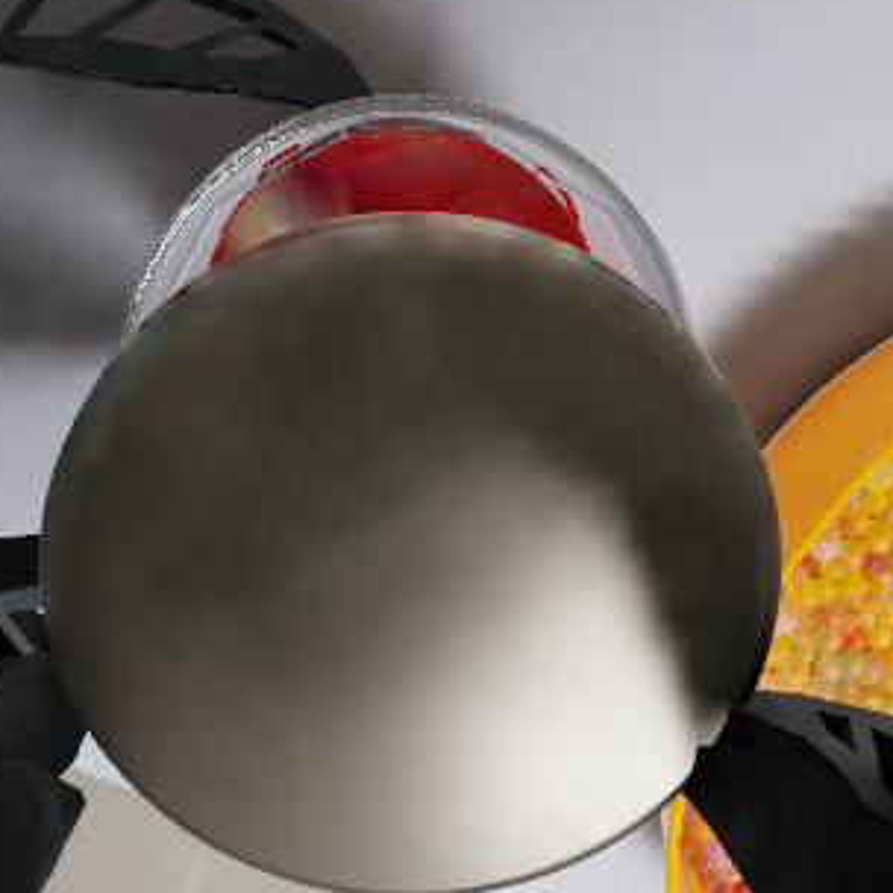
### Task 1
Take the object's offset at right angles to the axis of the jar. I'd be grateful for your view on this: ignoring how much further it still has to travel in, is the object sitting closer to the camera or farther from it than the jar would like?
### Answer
farther

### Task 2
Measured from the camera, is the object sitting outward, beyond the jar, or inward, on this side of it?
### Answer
Outward

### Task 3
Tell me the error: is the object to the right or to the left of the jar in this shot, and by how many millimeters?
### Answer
To the left, 2 millimeters

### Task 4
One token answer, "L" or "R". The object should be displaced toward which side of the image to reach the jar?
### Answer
R
